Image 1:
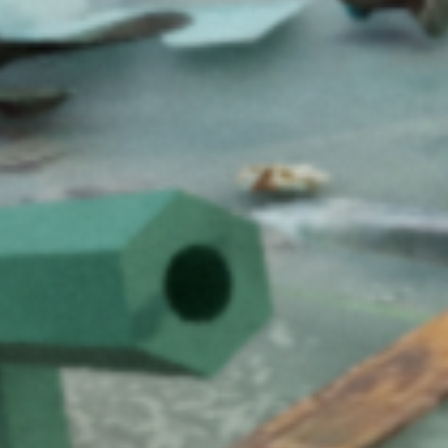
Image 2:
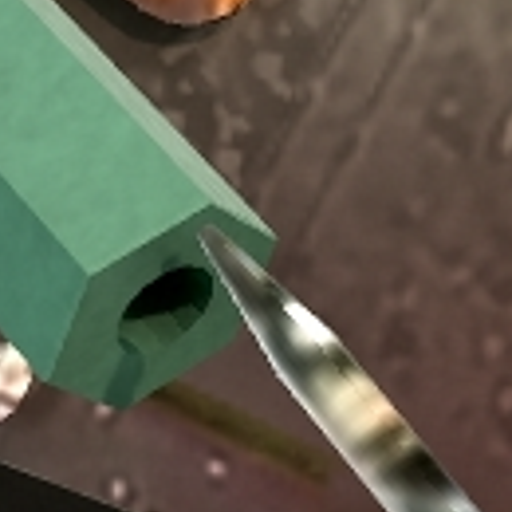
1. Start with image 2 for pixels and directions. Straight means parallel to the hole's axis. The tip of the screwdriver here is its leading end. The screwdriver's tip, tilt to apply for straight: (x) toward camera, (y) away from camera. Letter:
y

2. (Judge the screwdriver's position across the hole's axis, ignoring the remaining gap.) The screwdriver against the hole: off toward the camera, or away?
toward the camera

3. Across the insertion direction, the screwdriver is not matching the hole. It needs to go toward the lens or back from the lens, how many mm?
Back from the lens, 8.7 mm.

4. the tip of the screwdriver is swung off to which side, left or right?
right

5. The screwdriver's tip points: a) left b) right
b

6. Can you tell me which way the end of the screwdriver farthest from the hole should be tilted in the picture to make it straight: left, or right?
Right

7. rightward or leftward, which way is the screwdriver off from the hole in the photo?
rightward

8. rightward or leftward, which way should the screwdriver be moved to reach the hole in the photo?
leftward

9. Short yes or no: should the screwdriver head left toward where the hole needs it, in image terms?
Yes
